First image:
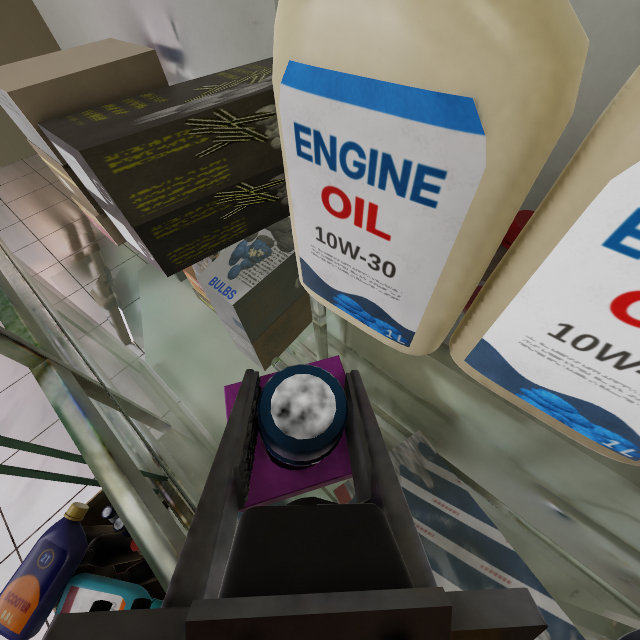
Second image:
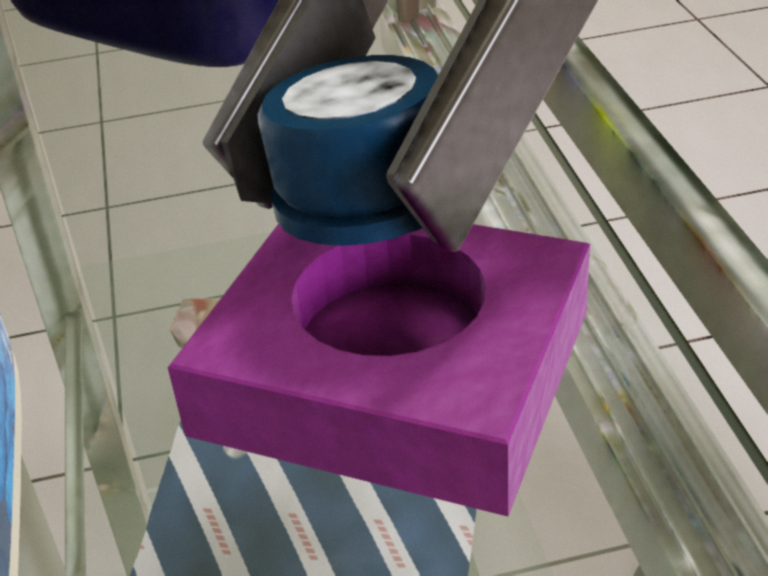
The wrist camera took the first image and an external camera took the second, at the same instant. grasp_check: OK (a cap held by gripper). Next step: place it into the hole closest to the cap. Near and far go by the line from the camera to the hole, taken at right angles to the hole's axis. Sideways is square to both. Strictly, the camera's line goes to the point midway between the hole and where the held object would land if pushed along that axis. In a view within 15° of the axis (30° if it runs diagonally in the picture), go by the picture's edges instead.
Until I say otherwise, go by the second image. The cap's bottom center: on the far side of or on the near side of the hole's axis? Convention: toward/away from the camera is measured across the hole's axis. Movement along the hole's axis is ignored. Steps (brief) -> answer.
The second image: bottom at (369, 195), hole at (388, 290)
The first image: bottom at (301, 419), hole at (297, 426)
Let g be the gap along the axis, d the offset away from the second image's camera, and s the offset to the right in the second image
s ≈ -2.3 mm
In the second image it looks 21.1 mm out along the axis: 0.78 g + 0.62 d = 21.1
In the first image it looks 2.2 mm out along the axis: 0.27 g - 0.93 d - 0.23 s = 2.2
Solving: g = 23.1 mm, d = 4.9 mm
Answer: far side
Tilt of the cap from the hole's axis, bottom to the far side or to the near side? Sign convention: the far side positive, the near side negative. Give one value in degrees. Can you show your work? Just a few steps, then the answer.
Bottom at (369, 195)
20 mm back along its center line: (353, 111)
If it were straight, that would be at (361, 114)
The difference has a component of 5.0 px to the far side
At about 2.39 px/mm, that's 5.0 / 2.39 = 2.1 mm
Its tail end leans asin(2.1 / 20) = 6° that way, so its bottom points to the near side
Answer: -6
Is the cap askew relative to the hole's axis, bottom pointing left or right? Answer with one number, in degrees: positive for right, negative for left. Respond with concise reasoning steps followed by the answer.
Bottom at (369, 195)
20 mm back along its center line: (353, 111)
If it were straight, that would be at (361, 114)
The difference has a component of 8.3 px left
At about 4.82 px/mm, that's 8.3 / 4.82 = 1.7 mm
Its tail end leans asin(1.7 / 20) = 5° that way, so its bottom points right
Answer: 5
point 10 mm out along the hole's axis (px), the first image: (295, 422)
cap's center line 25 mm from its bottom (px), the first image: (303, 404)
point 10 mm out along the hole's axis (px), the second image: (385, 255)
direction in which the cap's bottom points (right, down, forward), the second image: [0.16, 0.83, 0.53]
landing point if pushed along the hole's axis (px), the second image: (377, 278)
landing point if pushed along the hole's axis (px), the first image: (305, 431)
